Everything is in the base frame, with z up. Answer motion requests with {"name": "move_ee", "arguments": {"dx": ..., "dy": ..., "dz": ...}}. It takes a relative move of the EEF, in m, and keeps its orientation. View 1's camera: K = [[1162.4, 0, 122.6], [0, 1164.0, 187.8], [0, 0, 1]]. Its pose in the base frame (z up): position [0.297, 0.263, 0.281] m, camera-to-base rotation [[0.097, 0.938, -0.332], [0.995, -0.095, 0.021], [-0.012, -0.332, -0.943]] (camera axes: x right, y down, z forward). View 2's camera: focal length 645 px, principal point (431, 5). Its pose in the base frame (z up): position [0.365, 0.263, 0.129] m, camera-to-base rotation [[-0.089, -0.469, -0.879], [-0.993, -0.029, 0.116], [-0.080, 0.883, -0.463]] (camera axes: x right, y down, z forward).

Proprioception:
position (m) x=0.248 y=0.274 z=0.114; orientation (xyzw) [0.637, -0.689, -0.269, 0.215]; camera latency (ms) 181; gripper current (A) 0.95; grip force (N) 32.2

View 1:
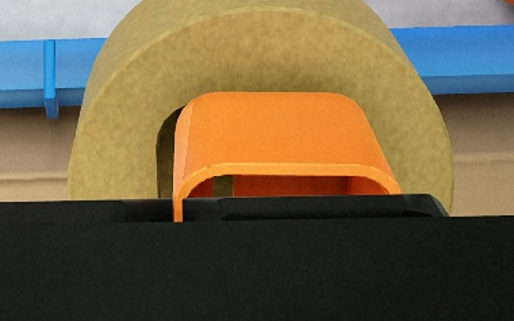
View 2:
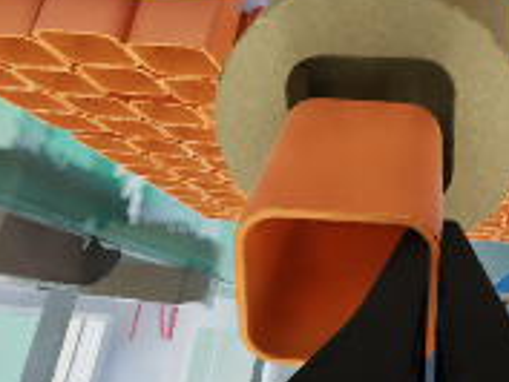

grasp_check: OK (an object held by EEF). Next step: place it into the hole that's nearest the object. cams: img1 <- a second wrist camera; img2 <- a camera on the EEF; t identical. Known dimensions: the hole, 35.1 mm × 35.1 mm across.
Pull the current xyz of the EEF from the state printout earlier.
x=0.248 y=0.274 z=0.114

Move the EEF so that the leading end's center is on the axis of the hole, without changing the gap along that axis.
{"name": "move_ee", "arguments": {"dx": 0.004, "dy": -0.001, "dz": -0.003}}
